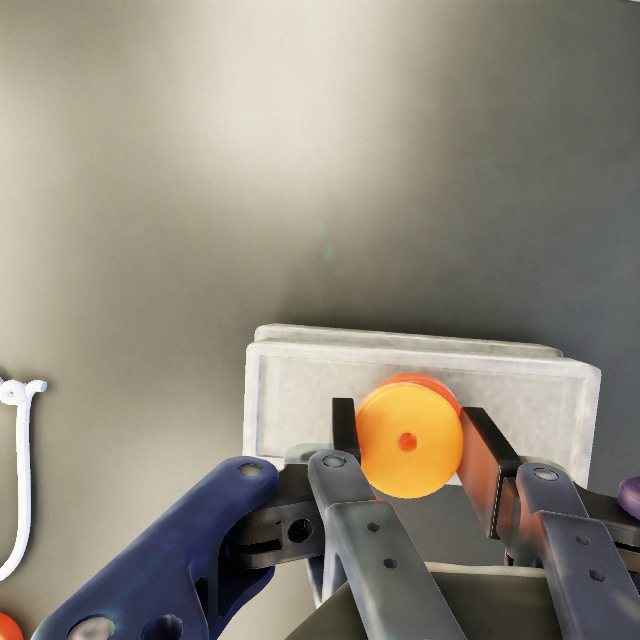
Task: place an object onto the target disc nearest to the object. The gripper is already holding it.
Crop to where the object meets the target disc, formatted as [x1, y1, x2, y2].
[250, 260, 490, 500]
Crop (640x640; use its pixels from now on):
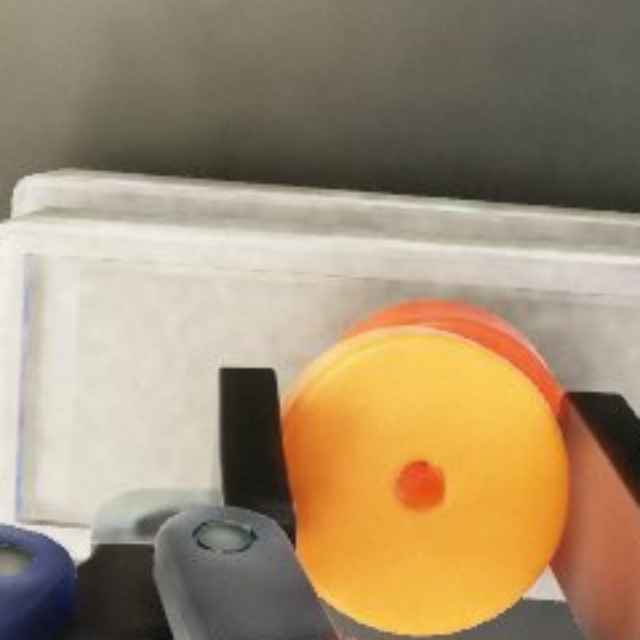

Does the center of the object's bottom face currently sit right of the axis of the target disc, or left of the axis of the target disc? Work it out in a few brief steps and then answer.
Leading end at [406, 466], target disc at [439, 448]
Gap along the axis ≈ 11.0 mm
Pushed straight on, it lands at [400, 437]
Its miss has a component of 35.3 px left
Scale that way ≈ 7.88 px/mm
Offset = 35.3 / 7.88 = 4.5 mm
Answer: left

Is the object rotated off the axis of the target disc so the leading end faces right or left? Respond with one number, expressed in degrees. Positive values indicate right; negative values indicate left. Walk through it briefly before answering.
Leading end at [406, 466]
10 mm back along its center line: [420, 482]
If it were straight, that would be at [411, 497]
The difference has a component of 11.1 px right
At about 8.88 px/mm, that's 11.1 / 8.88 = 1.2 mm
Its tail end leans asin(1.2 / 10) = 7° that way, so its leading end points left
Answer: -7

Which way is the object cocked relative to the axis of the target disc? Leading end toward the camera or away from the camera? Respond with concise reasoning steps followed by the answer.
Leading end at [406, 466]
10 mm back along its center line: [420, 482]
If it were straight, that would be at [411, 497]
The difference has a component of 12.0 px toward the camera
At about 8.52 px/mm, that's 12.0 / 8.52 = 1.4 mm
Its tail end leans asin(1.4 / 10) = 8° that way, so its leading end points away from the camera
Answer: away

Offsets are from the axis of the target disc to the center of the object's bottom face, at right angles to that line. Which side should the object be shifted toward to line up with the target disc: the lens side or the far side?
the far side

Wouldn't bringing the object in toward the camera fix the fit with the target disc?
No
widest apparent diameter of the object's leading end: 285 px
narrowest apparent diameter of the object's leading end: 280 px
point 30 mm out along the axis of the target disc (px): [463, 541]
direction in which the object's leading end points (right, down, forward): [0.00, 0.03, 1.00]
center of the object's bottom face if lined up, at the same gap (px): [447, 478]
